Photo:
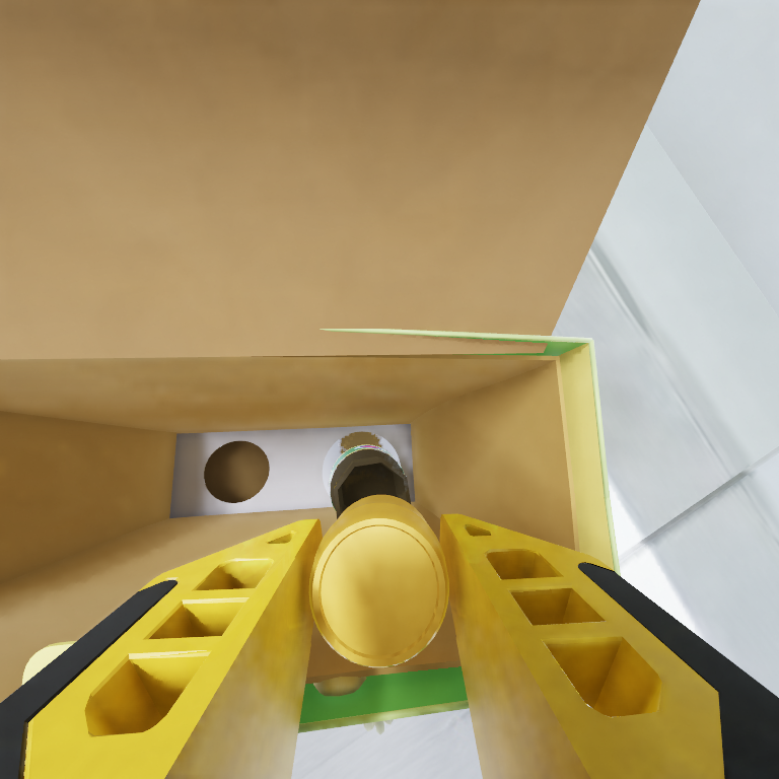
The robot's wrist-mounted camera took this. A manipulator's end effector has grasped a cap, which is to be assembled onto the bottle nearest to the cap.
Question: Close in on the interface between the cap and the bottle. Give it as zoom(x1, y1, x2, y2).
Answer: zoom(180, 330, 520, 670)
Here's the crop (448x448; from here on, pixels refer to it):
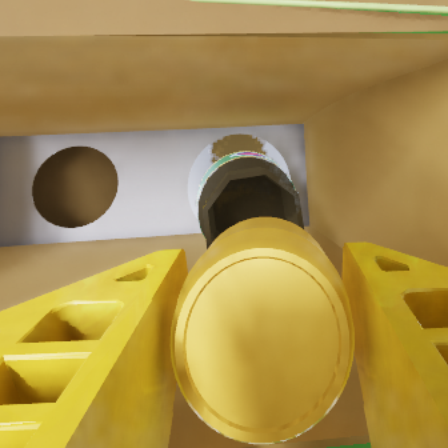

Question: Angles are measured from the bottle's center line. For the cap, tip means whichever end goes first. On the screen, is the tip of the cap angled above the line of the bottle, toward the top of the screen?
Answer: No

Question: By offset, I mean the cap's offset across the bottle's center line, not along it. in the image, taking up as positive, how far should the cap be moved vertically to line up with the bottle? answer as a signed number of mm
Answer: +14.8 mm

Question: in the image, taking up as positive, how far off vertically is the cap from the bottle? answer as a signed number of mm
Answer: -14.8 mm

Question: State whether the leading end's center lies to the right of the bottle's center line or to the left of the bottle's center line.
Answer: right

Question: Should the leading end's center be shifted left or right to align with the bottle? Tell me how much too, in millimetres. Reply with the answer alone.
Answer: 2.5 mm left

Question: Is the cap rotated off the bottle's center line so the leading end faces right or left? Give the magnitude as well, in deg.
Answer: 6° right

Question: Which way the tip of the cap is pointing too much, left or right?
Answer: It points too much to the right.

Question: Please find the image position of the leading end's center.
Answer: [264, 287]

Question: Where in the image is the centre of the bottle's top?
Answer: [254, 221]

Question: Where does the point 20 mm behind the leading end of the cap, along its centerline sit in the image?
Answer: [263, 314]

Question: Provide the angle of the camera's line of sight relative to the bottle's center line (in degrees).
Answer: 9

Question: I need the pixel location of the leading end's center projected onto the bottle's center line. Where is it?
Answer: [255, 225]

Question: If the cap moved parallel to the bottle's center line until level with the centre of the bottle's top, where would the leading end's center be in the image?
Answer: [263, 280]
